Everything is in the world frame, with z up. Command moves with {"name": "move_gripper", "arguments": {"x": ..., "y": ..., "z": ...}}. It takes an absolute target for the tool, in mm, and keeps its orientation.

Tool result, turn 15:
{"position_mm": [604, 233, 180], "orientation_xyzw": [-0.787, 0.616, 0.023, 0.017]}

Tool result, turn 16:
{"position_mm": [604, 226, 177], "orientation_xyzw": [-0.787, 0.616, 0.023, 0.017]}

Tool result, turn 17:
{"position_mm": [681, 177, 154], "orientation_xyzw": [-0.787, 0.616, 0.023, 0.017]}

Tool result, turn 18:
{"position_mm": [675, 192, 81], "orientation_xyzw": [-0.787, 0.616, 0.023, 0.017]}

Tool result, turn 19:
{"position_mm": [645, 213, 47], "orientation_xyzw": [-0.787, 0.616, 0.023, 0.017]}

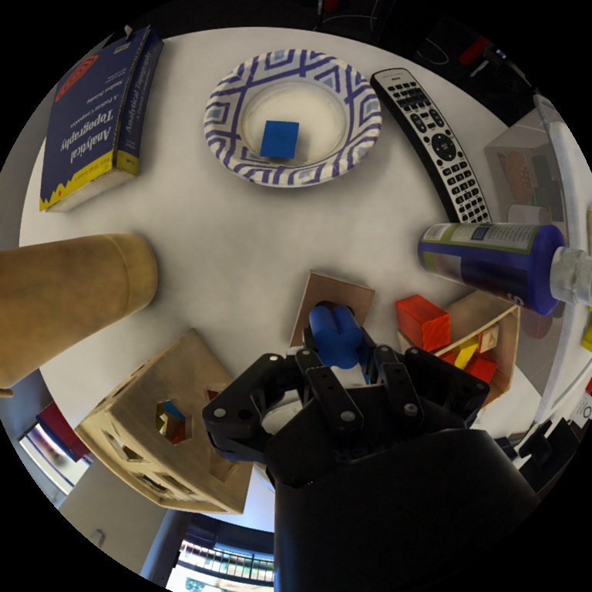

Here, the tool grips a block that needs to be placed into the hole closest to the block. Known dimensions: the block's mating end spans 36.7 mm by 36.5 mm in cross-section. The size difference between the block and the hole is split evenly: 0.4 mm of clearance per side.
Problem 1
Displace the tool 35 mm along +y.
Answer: {"name": "move_gripper", "arguments": {"x": 645, "y": 248, "z": 47}}
